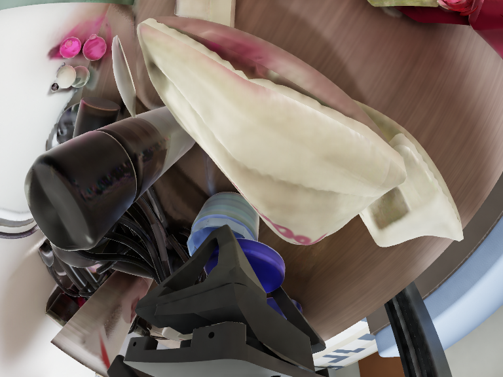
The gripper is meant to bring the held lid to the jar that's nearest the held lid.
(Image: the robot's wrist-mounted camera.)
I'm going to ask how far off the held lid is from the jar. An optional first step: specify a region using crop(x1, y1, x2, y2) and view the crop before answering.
crop(160, 150, 360, 350)
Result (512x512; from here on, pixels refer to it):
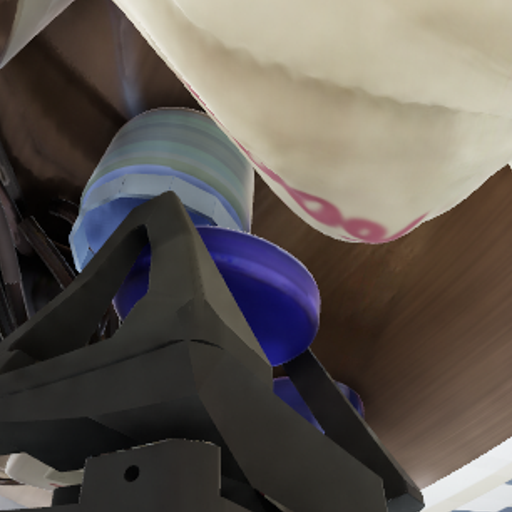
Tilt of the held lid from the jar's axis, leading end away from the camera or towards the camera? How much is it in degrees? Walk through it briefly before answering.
If it were straight, the held lid would be seen about 48° from end-on
It's seen about 54° from end-on
Its back end leans 54 - 48 = 6° away from the camera, so its leading end points towards the camera
Answer: towards, 6 deg
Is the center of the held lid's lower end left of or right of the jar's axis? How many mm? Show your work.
Leading end at (220,288), jar at (152,261)
Gap along the axis ≈ 6.7 mm
Pushed straight on, it lands at (222,273)
Its miss has a component of 71.2 px right
Scale that way ≈ 3.3 px/mm
Offset = 71.2 / 3.3 = 21.6 mm
Answer: right, 21.6 mm
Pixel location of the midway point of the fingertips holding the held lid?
(215,268)
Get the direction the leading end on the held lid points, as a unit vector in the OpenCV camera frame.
[0.14, -0.55, 0.82]
